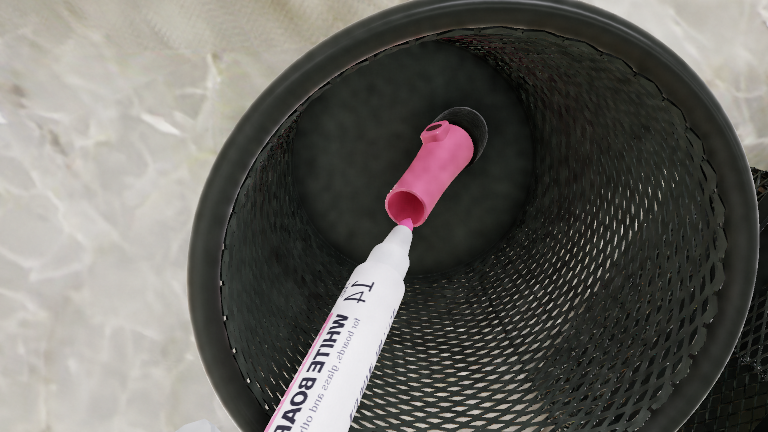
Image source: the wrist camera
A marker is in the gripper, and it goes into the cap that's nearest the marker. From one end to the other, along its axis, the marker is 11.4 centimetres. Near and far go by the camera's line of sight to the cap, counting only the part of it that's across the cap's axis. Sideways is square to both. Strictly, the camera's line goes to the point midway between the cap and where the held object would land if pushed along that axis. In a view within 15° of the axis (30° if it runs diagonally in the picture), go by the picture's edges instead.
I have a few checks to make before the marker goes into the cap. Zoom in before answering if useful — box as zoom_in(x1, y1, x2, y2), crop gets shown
zoom_in(320, 140, 490, 310)
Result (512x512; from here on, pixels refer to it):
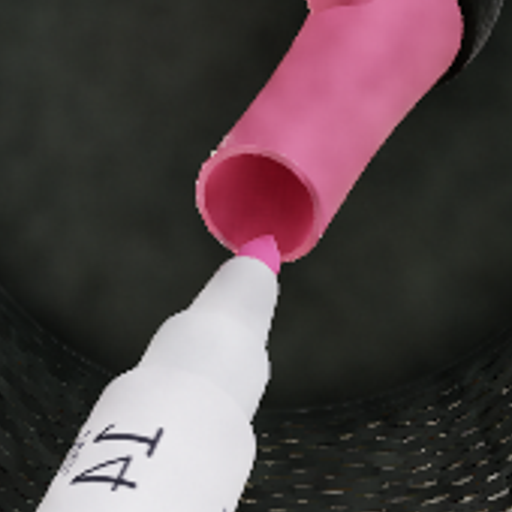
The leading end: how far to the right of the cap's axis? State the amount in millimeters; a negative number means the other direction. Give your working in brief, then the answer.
Leading end at (269, 238), cap at (258, 205)
Gap along the axis ≈ 2.9 mm
Pushed straight in, it lands at (282, 219)
Its miss has a component of 27.3 px to the right
Scale that way ≈ 12.77 px/mm
Offset = 27.3 / 12.77 = 2.1 mm
Answer: 2.1
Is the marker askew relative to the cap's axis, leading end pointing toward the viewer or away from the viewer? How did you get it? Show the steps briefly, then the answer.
If it were straight, the marker would be seen about 38° from end-on
It's seen about 35° from end-on
Its back end leans 38 - 35 = 3° toward the viewer, so its leading end points away from the viewer
Answer: away
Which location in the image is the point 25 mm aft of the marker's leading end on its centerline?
(172, 440)
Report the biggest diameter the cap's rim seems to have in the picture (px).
118 px
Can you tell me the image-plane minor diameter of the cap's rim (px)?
94 px
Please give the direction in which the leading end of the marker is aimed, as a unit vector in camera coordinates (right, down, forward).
[0.29, -0.52, 0.81]
